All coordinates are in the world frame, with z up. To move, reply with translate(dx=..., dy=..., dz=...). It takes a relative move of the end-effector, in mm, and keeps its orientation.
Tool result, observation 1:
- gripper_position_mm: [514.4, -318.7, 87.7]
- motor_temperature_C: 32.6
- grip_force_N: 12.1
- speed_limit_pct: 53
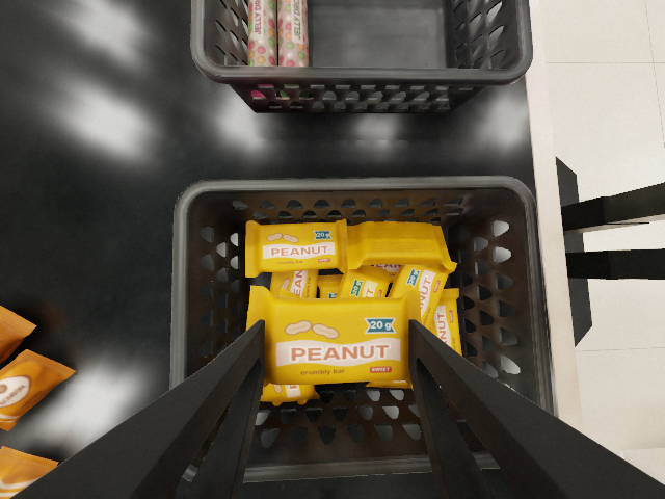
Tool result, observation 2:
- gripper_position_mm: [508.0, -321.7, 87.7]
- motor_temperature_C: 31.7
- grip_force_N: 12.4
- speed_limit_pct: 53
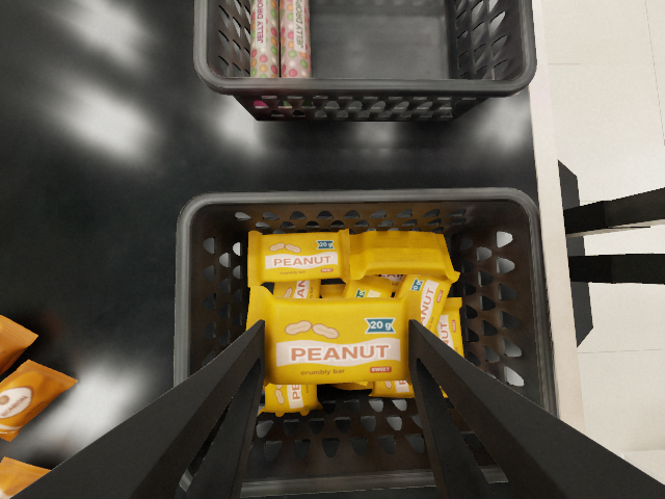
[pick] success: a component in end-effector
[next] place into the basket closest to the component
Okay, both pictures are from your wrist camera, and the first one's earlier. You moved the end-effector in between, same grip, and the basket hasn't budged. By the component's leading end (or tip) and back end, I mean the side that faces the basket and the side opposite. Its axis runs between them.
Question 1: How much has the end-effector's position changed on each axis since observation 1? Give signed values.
[-6.4, -3.0, 0.0]
